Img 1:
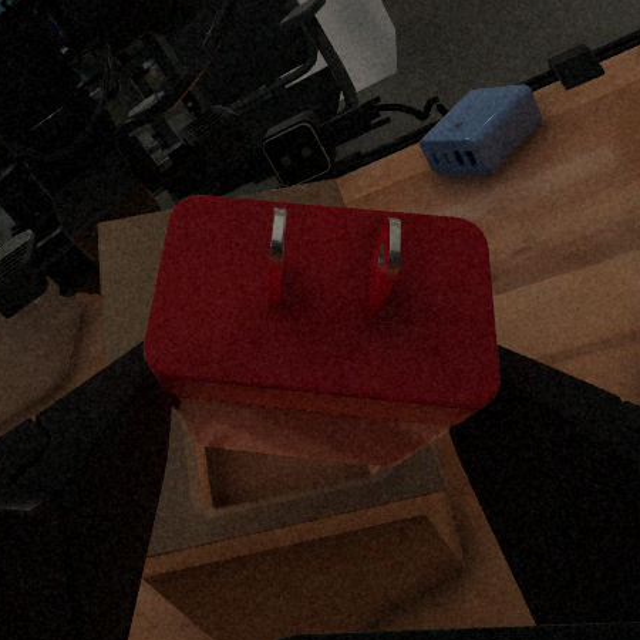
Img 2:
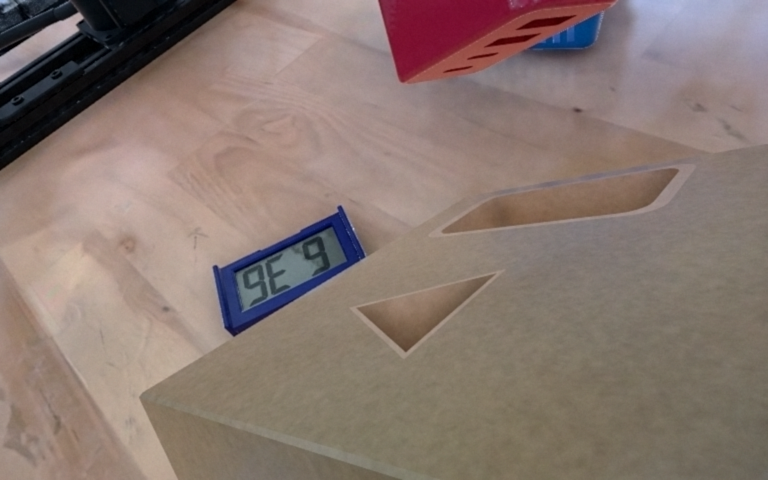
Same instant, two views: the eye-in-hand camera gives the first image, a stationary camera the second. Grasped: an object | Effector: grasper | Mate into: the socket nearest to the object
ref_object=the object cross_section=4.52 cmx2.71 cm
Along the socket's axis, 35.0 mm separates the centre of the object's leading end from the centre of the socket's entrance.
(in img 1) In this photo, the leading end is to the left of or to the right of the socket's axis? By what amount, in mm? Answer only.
4.2 mm right
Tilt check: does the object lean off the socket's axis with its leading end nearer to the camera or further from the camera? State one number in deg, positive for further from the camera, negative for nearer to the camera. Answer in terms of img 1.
+6
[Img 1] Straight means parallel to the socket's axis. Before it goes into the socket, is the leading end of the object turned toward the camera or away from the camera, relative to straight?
away
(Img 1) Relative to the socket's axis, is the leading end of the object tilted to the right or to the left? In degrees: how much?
3 degrees left
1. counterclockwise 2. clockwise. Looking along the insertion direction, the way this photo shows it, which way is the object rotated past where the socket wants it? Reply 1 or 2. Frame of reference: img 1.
2
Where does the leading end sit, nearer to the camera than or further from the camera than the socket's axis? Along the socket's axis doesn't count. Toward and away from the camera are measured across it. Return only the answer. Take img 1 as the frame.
nearer
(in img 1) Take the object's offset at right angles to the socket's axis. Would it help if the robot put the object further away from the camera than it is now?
Yes
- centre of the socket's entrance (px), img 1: [283, 434]
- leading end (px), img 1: [299, 390]
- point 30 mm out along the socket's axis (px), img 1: [280, 395]
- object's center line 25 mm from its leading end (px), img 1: [307, 356]
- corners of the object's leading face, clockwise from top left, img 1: [204, 320], [405, 340], [407, 470], [185, 445]
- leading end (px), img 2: [497, 48]
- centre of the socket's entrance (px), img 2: [552, 202]
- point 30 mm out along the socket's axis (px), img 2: [516, 67]
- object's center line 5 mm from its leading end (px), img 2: [491, 25]
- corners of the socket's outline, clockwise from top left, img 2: [433, 235], [492, 197], [684, 165], [646, 210]
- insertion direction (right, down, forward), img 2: [0.31, 0.93, 0.21]
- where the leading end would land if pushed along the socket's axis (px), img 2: [538, 202]
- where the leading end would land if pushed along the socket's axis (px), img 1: [299, 437]
